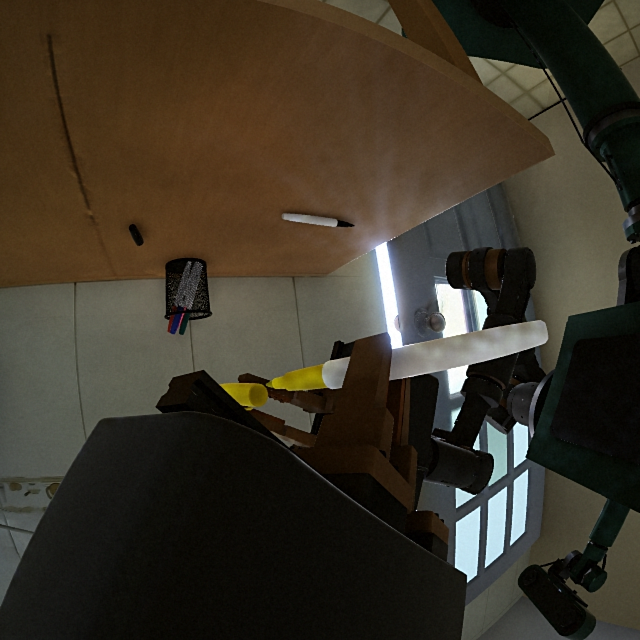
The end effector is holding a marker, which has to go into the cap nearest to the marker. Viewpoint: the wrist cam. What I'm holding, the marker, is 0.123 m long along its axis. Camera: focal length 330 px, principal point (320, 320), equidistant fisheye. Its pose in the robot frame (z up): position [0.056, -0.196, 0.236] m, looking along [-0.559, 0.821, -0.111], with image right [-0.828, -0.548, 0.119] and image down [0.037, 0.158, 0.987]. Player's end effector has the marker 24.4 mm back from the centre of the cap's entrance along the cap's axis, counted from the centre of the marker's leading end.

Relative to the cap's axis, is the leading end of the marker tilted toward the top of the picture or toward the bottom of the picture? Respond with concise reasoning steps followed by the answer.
Leading end at (266, 384)
50 mm back along its center line: (358, 370)
If it were straight, that would be at (343, 384)
The difference has a component of 15.5 px toward the top of the picture
At about 2.58 px/mm, that's 15.5 / 2.58 = 6.0 mm
Its tail end leans asin(6.0 / 50) = 7° that way, so its leading end points toward the bottom of the picture
Answer: Down
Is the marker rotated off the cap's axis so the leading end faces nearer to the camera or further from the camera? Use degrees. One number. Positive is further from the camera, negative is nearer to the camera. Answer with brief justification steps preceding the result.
If it were straight, the marker would be seen about 35° from end-on
It's seen about 48° from end-on
Its tail end leans 48 - 35 = 13° further from the camera, so its leading end points nearer to the camera
Answer: -13
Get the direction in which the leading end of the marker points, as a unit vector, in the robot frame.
[0.40, 0.91, 0.07]
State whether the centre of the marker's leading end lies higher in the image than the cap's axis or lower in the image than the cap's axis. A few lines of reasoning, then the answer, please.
Leading end at (266, 384), cap at (258, 395)
Gap along the axis ≈ 24.4 mm
Pushed straight in, it lands at (241, 384)
Its miss has a component of 10.0 px toward the top of the picture
Scale that way ≈ 1.8 px/mm
Offset = 10.0 / 1.8 = 5.6 mm
Answer: Higher
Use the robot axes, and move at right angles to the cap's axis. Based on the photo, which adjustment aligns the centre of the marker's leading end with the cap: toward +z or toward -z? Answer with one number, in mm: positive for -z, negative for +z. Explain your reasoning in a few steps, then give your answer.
Move toward the bottom of the picture ≈ 5.5 mm, along [0.17, -0.02, 0.99]
Move further from the camera ≈ 11.5 mm, along [-0.97, 0.18, 0.17]
z: 5.5 × 0.99 + 11.5 × 0.17 = 7.4 mm
Answer: -7.4
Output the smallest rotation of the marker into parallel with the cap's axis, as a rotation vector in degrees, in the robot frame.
[-5, 1, 13]
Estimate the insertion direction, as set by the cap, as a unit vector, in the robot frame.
[0.18, 0.98, -0.02]
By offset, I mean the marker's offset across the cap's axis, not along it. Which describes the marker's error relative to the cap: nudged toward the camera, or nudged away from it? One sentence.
It's nudged toward the camera.
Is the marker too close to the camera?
Yes.
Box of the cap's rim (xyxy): [249, 385, 266, 405]
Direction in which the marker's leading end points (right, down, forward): [-0.83, 0.23, 0.52]
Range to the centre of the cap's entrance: 18.8 cm
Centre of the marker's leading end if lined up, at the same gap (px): (284, 396)
